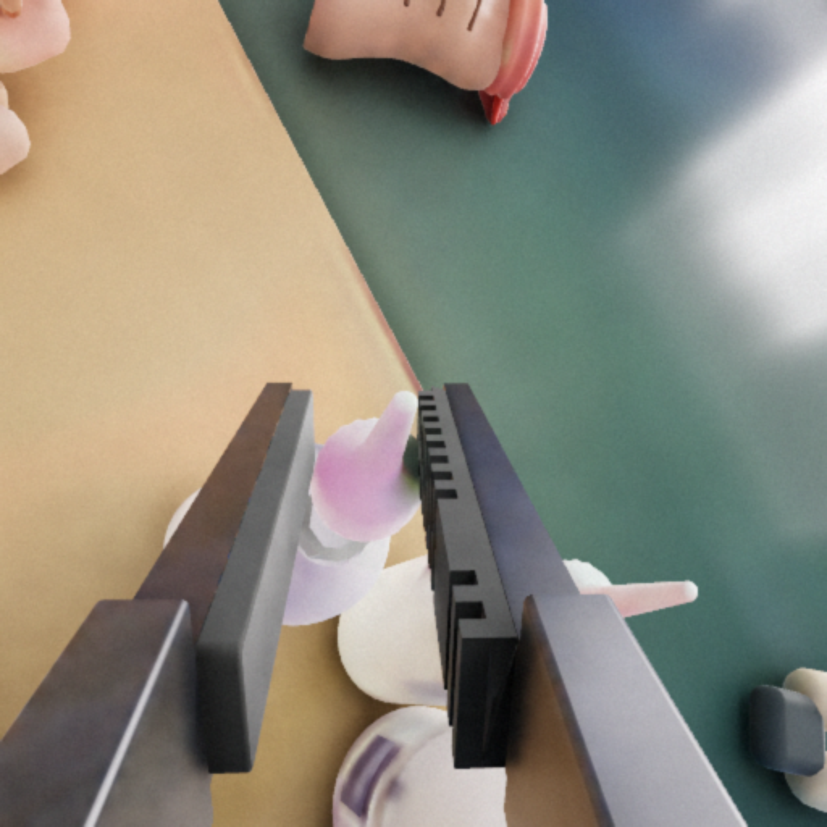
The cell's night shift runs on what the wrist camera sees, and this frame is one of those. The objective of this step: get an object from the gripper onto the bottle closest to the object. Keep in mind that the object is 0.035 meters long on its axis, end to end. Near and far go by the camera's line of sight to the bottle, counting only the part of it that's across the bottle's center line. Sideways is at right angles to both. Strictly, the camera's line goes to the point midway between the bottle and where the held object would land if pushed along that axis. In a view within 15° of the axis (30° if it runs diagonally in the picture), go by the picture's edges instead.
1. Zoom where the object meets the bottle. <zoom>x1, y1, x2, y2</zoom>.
<zoom>210, 310, 590, 690</zoom>
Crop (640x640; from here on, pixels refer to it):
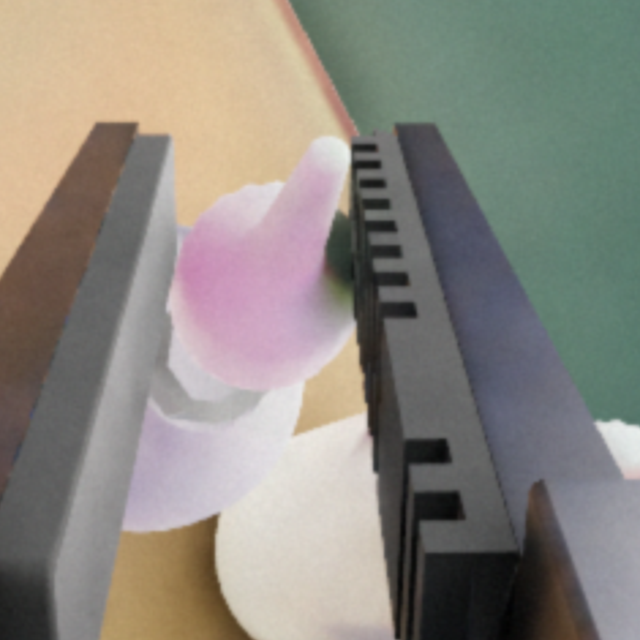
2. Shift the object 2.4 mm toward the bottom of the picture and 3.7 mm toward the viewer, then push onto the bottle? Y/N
No. Swing the object's tail end 11° toward the bottom of the picture and 8° away from the viewer, pivoting on its leading end. Then make that move, and push it straight on.
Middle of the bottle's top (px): [217, 352]
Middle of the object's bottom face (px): [259, 302]
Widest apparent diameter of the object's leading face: 181 px
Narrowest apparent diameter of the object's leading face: 174 px
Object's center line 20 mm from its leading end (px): [290, 229]
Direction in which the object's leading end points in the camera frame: [-0.18, 0.38, 0.91]
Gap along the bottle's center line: 6.0 mm
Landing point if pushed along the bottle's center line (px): [239, 313]
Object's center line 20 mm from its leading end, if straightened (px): [342, 260]
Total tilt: 13°
